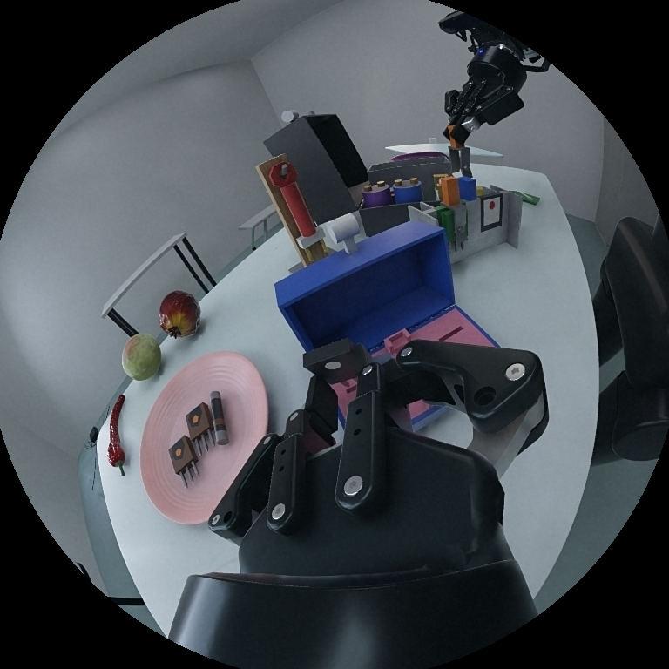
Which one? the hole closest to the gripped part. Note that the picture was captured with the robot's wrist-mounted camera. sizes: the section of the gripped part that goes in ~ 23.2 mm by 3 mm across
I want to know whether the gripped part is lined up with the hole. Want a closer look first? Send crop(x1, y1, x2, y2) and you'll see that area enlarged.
crop(320, 300, 430, 410)
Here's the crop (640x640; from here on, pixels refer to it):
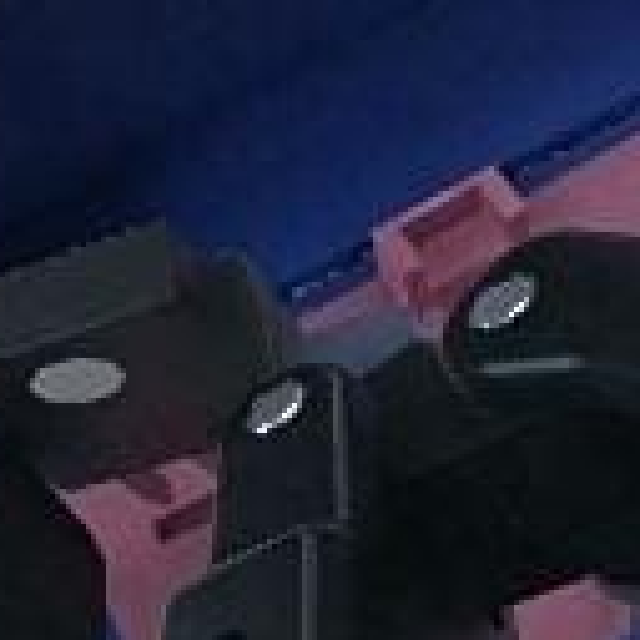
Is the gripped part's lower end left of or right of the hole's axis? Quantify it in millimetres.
0.9 mm right
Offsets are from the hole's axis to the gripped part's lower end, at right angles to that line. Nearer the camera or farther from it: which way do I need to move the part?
Farther from it.
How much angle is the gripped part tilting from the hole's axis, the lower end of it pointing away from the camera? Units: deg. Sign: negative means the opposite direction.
5
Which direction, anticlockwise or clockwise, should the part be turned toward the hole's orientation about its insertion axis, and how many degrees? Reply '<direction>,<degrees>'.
anticlockwise,18
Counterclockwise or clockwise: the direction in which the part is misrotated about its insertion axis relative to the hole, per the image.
clockwise
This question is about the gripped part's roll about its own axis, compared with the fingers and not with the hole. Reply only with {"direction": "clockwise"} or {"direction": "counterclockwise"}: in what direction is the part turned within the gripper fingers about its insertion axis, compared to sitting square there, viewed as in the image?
{"direction": "clockwise"}
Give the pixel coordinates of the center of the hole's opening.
(239, 491)
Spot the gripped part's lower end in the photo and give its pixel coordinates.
(241, 478)
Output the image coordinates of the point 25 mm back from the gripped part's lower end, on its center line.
(157, 410)
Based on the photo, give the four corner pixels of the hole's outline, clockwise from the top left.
(149, 522), (316, 436), (330, 459), (161, 546)
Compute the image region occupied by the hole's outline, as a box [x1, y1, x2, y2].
[149, 436, 330, 546]
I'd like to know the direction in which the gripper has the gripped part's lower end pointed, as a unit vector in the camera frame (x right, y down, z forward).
[0.47, 0.47, 0.75]
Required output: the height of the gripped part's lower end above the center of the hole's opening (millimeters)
5.4
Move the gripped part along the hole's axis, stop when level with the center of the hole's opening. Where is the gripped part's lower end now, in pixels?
(250, 497)
